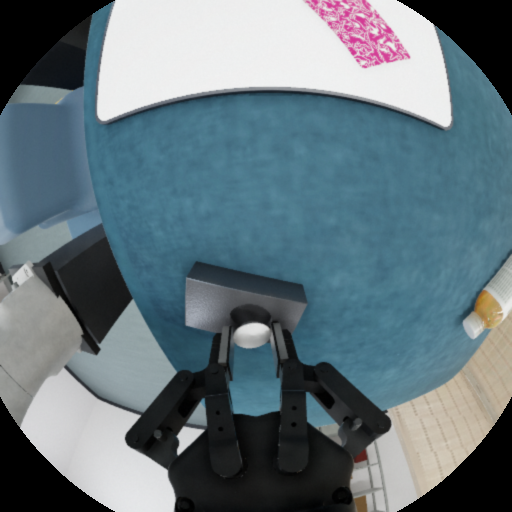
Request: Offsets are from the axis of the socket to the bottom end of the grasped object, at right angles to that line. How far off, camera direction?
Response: 5.1 mm too far from the camera.
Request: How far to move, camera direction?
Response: 5.1 mm toward the camera.
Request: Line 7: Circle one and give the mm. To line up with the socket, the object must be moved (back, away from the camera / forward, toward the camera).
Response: Forward, toward the camera, 5.1 mm
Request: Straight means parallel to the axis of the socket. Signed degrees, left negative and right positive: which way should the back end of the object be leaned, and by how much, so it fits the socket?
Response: -11°
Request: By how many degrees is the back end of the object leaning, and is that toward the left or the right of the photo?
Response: 11°, toward the right.
